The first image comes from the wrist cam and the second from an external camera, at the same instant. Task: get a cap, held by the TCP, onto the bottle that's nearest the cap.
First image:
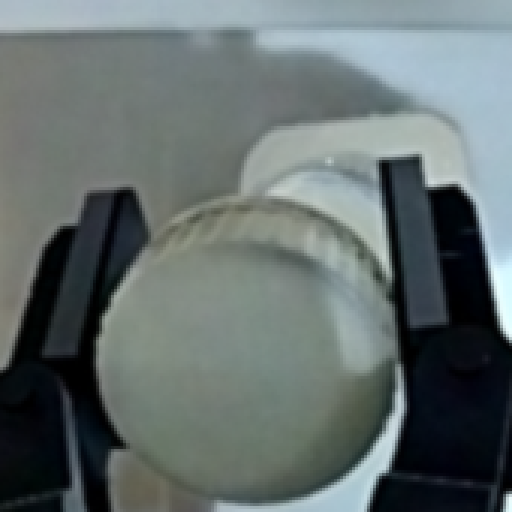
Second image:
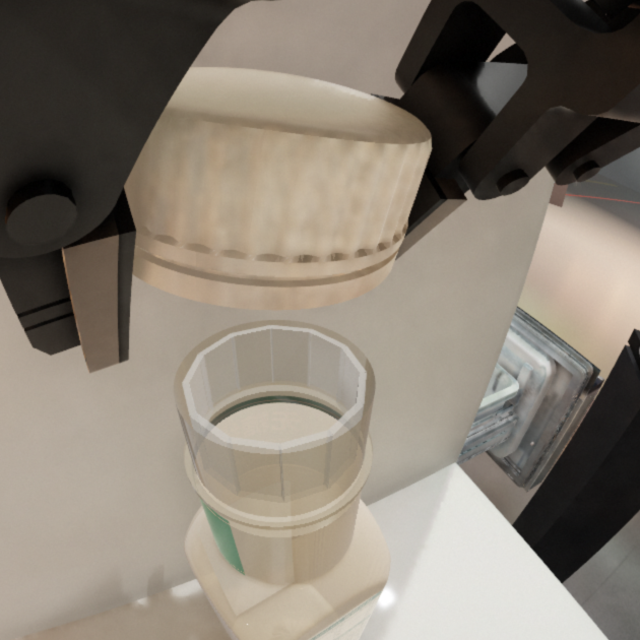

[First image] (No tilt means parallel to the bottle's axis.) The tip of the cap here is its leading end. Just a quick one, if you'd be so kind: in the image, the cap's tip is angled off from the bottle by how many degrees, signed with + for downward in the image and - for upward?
-10°

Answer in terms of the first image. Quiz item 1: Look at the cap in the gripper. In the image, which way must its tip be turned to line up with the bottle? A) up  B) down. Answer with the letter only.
B

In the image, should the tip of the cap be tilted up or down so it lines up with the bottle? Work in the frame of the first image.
down

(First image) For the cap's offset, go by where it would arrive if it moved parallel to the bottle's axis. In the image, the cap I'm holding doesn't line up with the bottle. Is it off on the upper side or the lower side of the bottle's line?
lower

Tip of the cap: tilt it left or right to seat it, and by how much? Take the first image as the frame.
Right by 5°

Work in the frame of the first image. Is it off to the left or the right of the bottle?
left

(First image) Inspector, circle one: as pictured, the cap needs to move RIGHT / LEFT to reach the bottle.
Right
